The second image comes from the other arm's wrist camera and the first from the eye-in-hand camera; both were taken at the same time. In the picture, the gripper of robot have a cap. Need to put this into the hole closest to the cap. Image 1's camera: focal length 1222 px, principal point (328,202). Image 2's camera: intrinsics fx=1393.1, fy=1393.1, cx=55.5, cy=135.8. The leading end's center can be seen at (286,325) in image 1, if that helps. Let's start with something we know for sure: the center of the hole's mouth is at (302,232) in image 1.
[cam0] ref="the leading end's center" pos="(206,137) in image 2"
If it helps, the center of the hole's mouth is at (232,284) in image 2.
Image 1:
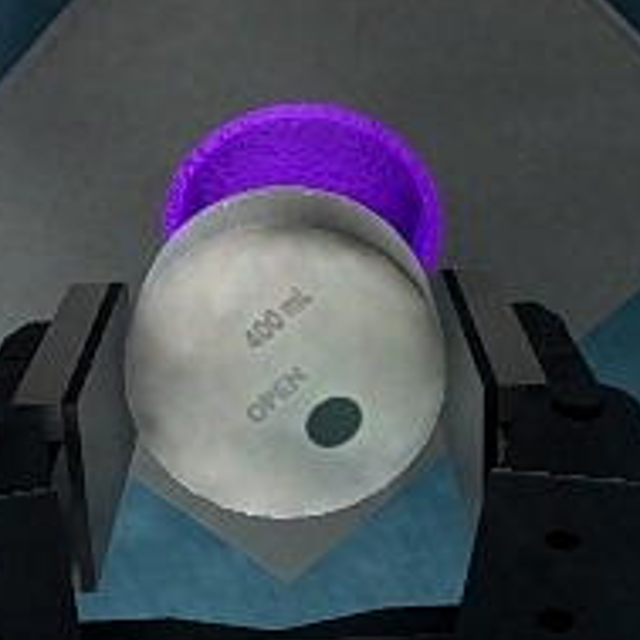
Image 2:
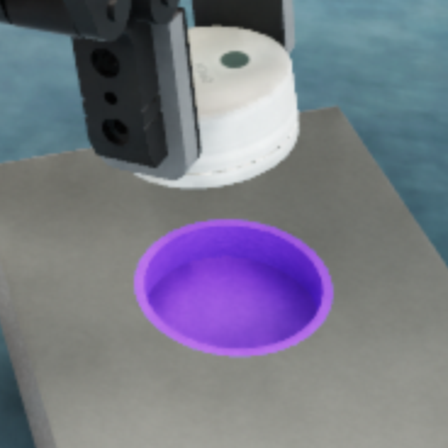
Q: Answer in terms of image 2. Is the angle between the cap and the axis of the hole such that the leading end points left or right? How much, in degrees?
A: 8 deg right

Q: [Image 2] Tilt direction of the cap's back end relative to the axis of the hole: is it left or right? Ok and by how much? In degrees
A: 8 deg left

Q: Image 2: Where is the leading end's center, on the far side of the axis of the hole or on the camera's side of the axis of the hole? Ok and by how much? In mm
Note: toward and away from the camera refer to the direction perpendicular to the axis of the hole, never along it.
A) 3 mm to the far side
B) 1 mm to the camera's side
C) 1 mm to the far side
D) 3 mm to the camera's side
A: C

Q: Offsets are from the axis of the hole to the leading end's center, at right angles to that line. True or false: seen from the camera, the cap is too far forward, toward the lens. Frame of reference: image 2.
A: False
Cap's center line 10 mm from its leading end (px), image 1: (286,355)
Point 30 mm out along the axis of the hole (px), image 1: (302,323)
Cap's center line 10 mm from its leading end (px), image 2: (201,98)
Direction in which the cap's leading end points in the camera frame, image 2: [0.16, 0.84, 0.52]
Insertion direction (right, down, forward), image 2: [0.03, 0.79, 0.61]
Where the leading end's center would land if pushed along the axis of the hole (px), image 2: (200,278)
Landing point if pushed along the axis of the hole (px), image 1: (288,192)

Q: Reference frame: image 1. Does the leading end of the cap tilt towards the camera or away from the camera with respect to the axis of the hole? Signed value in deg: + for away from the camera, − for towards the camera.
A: 10

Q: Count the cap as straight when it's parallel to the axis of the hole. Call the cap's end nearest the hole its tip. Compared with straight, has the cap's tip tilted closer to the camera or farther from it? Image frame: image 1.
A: Farther from the camera.

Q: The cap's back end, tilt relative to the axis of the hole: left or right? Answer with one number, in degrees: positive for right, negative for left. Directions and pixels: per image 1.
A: 0
